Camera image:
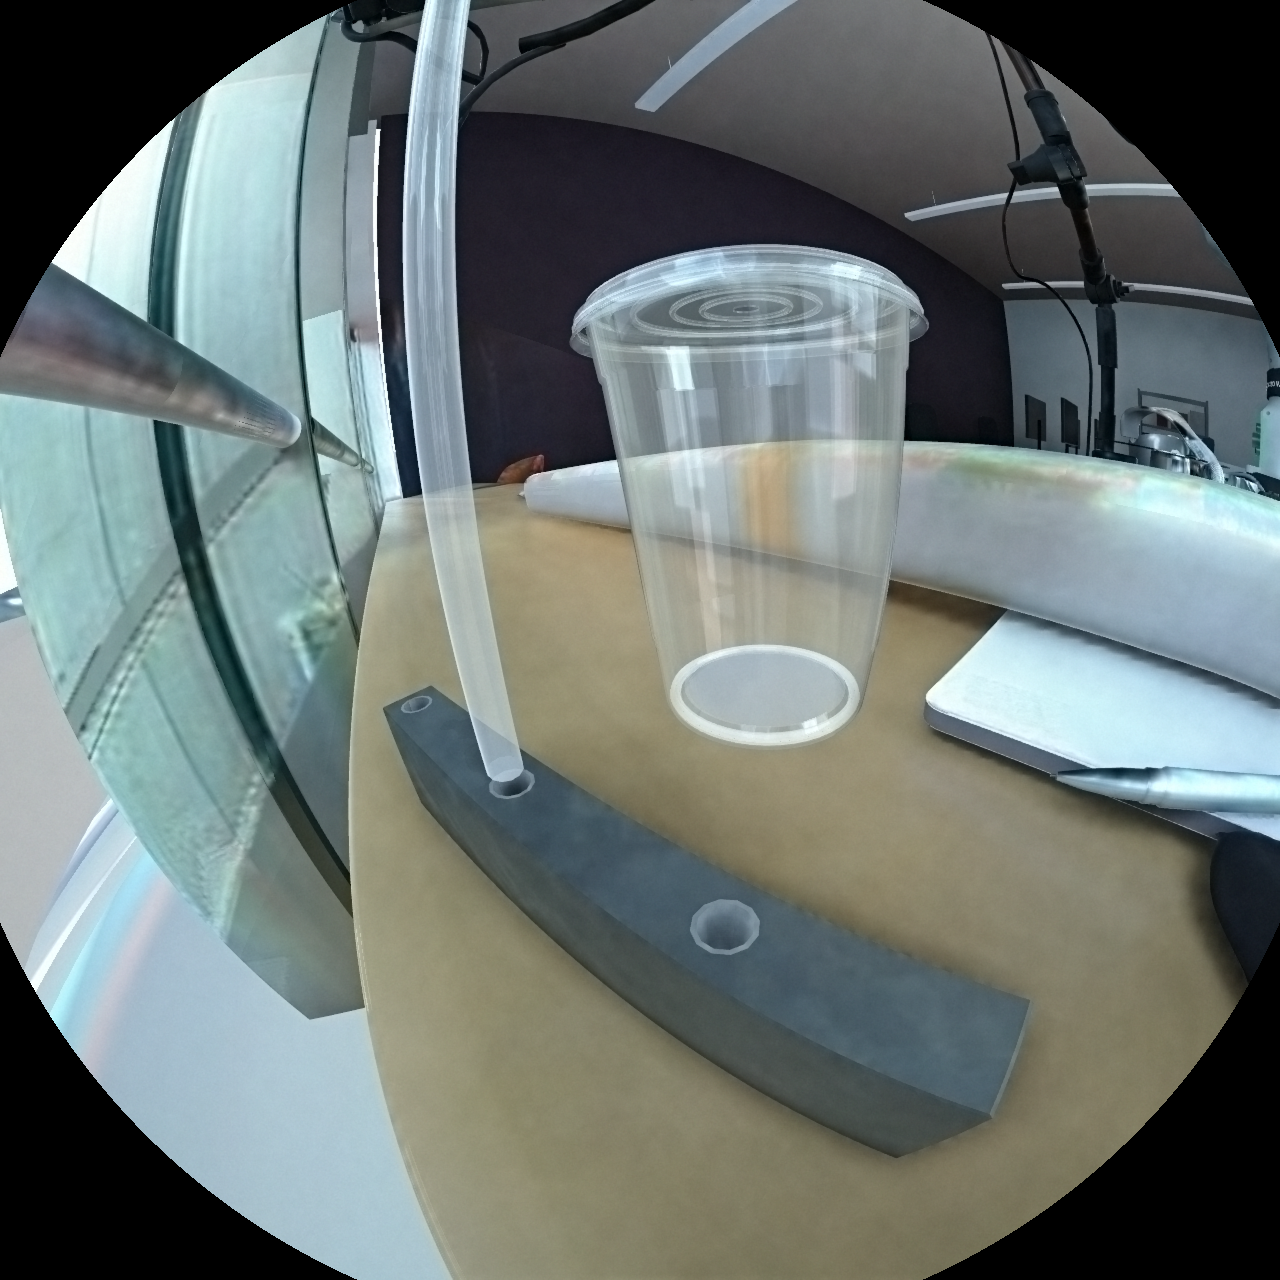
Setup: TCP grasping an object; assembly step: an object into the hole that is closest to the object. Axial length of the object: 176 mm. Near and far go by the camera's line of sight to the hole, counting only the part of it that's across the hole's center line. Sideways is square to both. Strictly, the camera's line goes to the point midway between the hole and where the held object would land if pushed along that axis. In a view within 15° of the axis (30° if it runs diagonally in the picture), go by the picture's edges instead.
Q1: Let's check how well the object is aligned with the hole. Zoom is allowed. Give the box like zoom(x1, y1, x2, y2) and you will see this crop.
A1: zoom(360, 560, 670, 870)
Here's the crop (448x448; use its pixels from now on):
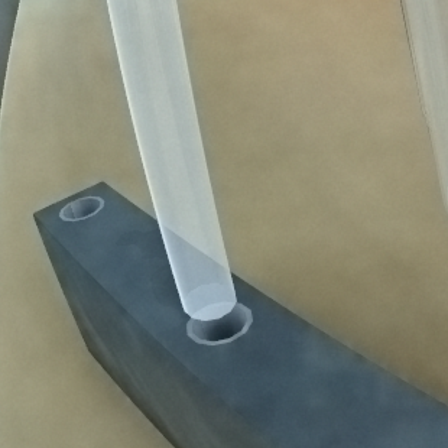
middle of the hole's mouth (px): (219, 322)
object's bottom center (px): (209, 301)
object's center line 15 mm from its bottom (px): (180, 186)
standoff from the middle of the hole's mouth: 5.8 mm
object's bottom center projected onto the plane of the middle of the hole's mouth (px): (222, 341)
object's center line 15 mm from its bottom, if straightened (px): (174, 179)
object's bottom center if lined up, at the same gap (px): (207, 283)
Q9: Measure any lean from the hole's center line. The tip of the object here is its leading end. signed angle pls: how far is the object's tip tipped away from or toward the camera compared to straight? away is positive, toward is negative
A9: +7°
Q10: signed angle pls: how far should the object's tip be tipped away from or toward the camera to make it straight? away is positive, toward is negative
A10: -7°
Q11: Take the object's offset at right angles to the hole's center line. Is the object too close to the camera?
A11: Yes.
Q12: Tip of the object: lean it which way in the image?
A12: Right
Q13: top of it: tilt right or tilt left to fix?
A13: left
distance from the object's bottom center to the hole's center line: 3.5 mm
